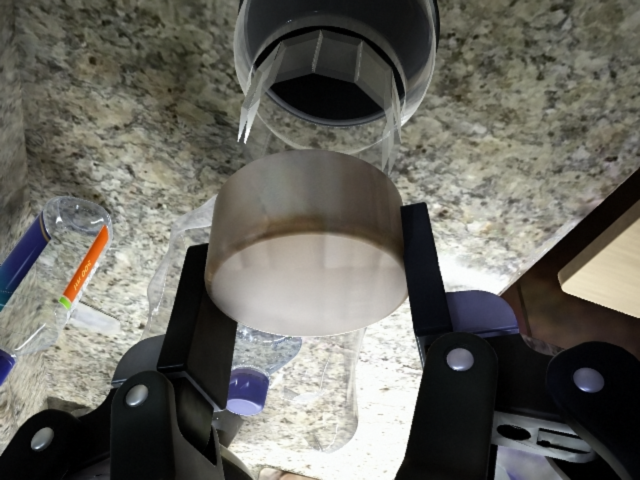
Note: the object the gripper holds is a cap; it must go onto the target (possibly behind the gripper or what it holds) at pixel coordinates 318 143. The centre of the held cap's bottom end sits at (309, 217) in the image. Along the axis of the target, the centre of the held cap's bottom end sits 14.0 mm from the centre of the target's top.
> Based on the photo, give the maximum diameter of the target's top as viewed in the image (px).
163 px
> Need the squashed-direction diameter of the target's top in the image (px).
136 px
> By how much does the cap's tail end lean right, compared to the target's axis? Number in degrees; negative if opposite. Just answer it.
8
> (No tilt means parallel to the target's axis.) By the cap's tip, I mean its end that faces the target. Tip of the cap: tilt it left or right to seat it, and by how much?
Right by 8°
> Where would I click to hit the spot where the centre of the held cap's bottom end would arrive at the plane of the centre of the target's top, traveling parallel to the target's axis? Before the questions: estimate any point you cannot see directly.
(314, 184)
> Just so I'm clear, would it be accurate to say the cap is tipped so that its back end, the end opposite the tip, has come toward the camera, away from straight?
No
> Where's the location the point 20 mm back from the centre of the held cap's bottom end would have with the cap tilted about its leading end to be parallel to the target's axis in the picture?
(299, 275)
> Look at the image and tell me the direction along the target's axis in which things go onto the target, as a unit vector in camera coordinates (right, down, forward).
[0.10, -0.71, 0.70]
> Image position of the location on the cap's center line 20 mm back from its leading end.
(309, 281)
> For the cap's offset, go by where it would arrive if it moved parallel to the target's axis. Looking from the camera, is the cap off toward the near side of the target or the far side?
Far side
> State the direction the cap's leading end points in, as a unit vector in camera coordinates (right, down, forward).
[-0.02, -0.80, 0.60]
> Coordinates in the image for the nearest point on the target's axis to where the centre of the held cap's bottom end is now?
(312, 176)
